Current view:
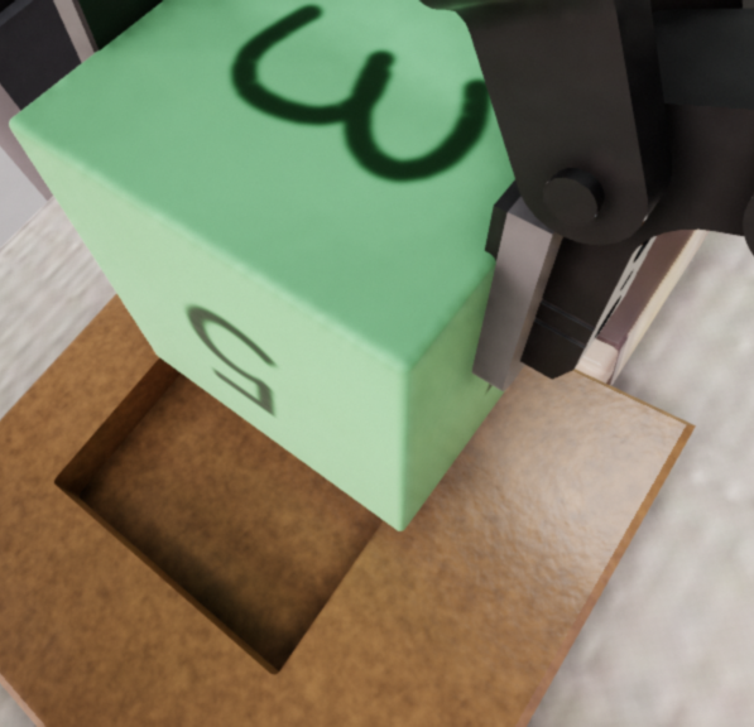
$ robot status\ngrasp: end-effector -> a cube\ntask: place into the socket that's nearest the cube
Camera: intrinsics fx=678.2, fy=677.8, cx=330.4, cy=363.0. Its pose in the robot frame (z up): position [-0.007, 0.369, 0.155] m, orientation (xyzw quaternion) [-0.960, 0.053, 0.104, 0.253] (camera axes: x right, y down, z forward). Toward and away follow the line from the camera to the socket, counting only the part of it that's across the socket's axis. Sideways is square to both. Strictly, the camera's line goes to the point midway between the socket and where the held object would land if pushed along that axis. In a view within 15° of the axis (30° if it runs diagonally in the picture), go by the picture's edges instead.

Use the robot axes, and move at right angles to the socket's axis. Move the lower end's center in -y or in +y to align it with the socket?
-y
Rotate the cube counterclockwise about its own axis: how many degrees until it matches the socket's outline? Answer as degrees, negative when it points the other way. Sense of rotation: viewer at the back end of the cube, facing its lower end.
1
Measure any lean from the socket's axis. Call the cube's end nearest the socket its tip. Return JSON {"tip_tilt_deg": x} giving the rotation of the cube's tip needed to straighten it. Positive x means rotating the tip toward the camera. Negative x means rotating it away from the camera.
{"tip_tilt_deg": 4}
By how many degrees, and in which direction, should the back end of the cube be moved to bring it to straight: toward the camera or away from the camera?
4°, away from the camera
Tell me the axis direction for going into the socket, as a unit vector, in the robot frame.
[0.00, 0.00, -1.00]
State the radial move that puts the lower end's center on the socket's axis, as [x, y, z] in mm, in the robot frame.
[-27.9, -19.2, 0.0]
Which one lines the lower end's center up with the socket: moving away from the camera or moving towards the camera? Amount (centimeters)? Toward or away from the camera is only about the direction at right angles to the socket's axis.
Towards, 0.65 cm
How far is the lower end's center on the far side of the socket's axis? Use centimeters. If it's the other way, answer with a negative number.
0.65
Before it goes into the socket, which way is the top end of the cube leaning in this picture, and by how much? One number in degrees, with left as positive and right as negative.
-7°
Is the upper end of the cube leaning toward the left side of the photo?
No
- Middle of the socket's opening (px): (254, 437)
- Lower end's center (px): (364, 324)
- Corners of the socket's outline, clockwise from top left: (239, 265), (474, 388), (275, 677), (52, 481)
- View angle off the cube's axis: 32°
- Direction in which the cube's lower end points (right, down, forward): [0.09, 0.47, 0.88]
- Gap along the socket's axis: 0.80 cm
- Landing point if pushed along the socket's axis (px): (371, 343)
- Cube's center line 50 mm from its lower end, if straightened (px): (305, 157)
